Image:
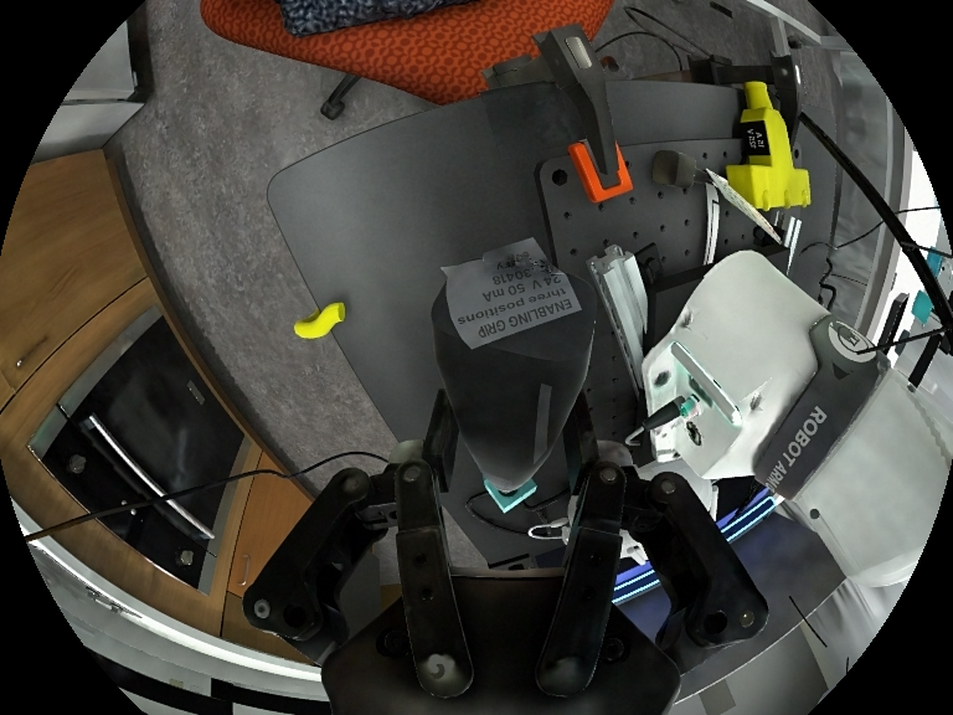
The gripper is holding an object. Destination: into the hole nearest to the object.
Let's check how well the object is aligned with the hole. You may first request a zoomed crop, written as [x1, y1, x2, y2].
[450, 410, 580, 540]
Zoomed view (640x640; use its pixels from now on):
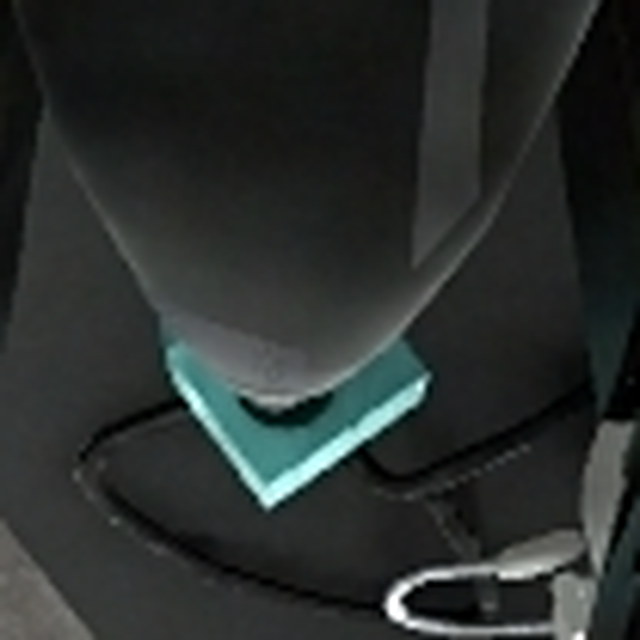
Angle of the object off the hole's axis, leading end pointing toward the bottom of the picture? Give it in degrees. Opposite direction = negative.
1.3
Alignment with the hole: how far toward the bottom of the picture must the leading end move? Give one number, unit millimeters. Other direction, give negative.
-2.3
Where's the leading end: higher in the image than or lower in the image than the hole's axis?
lower
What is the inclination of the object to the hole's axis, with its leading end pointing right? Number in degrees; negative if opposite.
-0.9
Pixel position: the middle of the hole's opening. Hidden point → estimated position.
(285, 379)
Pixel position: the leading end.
(274, 382)
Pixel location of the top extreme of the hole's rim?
(283, 330)
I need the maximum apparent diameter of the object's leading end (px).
62
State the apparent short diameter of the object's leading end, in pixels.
59
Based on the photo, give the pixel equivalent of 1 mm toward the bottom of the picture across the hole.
5.6
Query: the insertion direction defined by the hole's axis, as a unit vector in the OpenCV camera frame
[0.08, 0.55, 0.83]
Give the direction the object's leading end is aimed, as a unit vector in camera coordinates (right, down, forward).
[0.06, 0.57, 0.82]
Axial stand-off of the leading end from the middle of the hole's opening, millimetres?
Hard to tell from nearly end-on: probably 0 to 29 mm. A side view would settle it.
